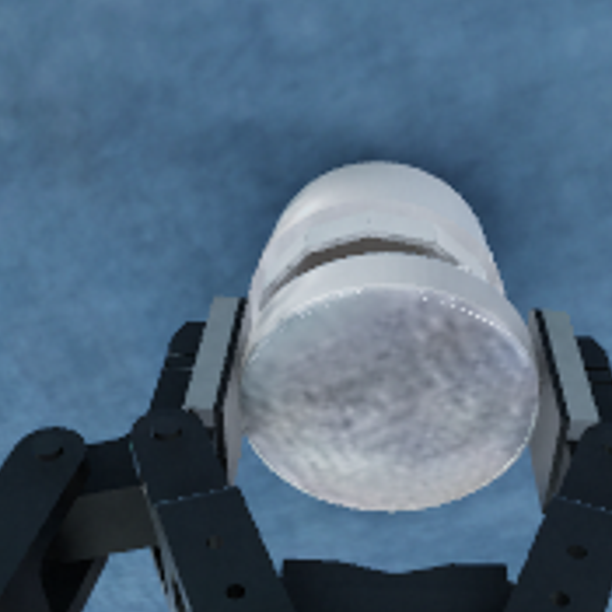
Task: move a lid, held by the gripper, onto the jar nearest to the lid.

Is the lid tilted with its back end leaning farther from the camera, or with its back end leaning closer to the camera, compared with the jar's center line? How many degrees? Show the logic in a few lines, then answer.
Leading end at (389, 372)
10 mm back along its center line: (389, 407)
If it were straight, that would be at (389, 404)
The difference has a component of 3.0 px farther from the camera
At about 4.23 px/mm, that's 3.0 / 4.23 = 0.7 mm
Its back end leans asin(0.7 / 10) = 4° that way, so its leading end points closer to the camera
Answer: farther, 4°

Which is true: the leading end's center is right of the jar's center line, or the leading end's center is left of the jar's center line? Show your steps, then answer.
Leading end at (389, 372), jar at (375, 338)
Gap along the axis ≈ 11.9 mm
Pushed straight on, it lands at (389, 337)
Its miss has a component of 13.3 px right
Scale that way ≈ 4.93 px/mm
Offset = 13.3 / 4.93 = 2.7 mm
Answer: right

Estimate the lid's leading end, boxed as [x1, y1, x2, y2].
[243, 250, 534, 472]

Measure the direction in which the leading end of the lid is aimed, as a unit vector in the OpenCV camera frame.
[-0.02, -0.62, 0.78]

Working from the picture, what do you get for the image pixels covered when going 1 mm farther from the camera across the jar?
4.1

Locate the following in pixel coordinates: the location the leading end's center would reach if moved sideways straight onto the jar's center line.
(375, 374)
